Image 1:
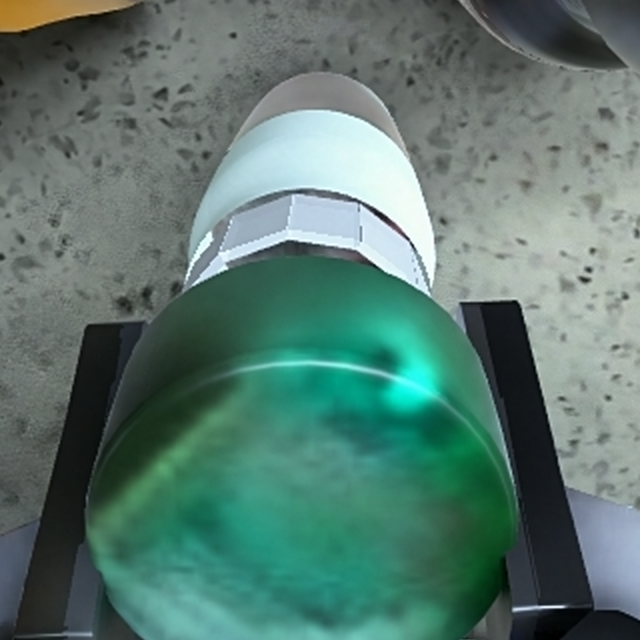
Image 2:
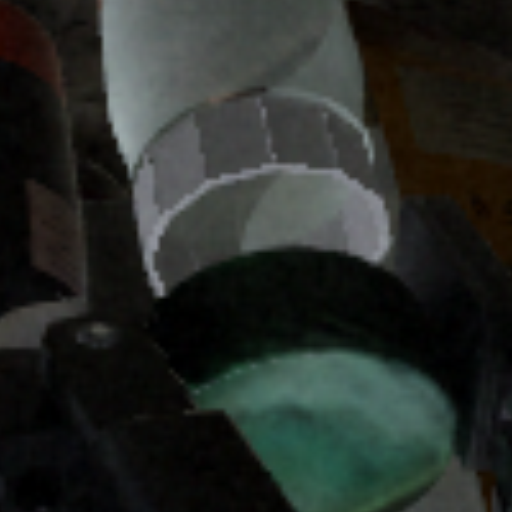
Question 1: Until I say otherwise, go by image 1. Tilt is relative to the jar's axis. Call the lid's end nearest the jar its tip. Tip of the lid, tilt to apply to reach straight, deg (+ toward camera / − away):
-6°

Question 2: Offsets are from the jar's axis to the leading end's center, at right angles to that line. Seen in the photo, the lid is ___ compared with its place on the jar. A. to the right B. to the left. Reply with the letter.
A

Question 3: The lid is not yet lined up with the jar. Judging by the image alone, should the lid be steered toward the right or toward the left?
Toward the left

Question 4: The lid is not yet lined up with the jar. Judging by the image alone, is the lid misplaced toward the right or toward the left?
Toward the right

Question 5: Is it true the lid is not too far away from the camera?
Yes

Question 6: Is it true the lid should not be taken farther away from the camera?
No

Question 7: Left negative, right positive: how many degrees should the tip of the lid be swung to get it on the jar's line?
2°

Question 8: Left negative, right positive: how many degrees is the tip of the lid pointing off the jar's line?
-2°

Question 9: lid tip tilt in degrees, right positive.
-2
